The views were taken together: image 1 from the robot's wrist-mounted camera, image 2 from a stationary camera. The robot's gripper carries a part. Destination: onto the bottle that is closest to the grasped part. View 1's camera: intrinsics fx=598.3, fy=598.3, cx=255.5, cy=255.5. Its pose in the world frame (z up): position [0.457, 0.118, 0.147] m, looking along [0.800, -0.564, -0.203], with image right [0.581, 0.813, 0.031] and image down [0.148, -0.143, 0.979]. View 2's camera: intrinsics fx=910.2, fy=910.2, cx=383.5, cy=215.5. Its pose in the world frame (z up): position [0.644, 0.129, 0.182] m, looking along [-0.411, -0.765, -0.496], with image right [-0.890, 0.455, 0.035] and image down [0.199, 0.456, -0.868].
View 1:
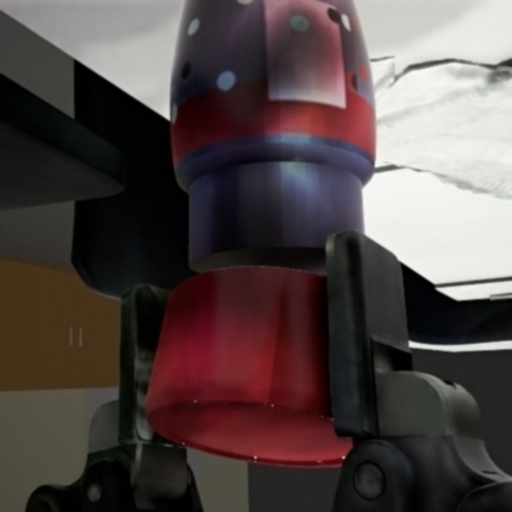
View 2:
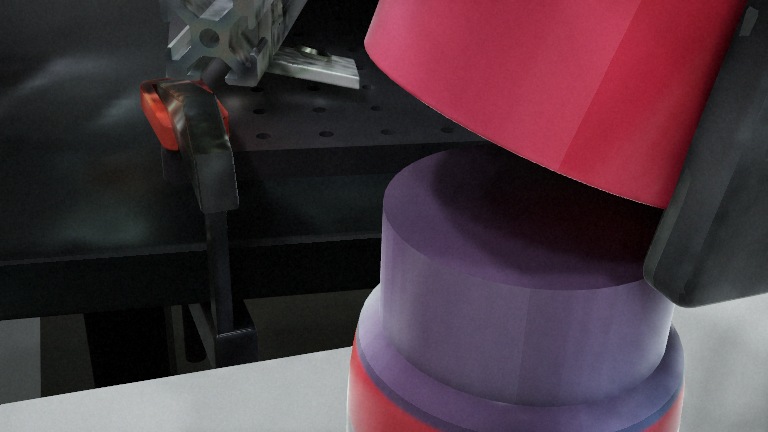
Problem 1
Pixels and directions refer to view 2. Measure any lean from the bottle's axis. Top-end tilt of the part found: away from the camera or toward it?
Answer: The top end is tilted 11° away from the camera.
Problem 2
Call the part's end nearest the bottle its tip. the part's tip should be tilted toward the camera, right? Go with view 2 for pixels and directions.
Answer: no
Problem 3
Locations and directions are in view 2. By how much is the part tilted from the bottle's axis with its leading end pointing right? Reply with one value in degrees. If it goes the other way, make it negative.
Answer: -18
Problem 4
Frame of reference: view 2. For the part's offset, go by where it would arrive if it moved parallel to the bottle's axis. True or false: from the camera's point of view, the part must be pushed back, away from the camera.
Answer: False
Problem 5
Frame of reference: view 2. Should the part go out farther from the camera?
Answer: No
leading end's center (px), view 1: (275, 321)
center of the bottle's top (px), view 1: (278, 266)
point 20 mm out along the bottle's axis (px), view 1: (281, 351)
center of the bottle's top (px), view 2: (534, 205)
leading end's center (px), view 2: (545, 116)
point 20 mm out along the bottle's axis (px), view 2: (552, 68)
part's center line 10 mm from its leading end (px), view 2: (578, 46)
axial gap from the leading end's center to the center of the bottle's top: 12.9 mm
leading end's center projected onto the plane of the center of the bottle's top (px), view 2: (534, 201)
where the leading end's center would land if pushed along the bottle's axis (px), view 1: (273, 266)
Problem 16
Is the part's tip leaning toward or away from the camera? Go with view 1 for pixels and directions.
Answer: It's leaning away from the camera.
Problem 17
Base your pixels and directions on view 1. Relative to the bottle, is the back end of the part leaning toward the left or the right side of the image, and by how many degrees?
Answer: Toward the left side, 8 degrees
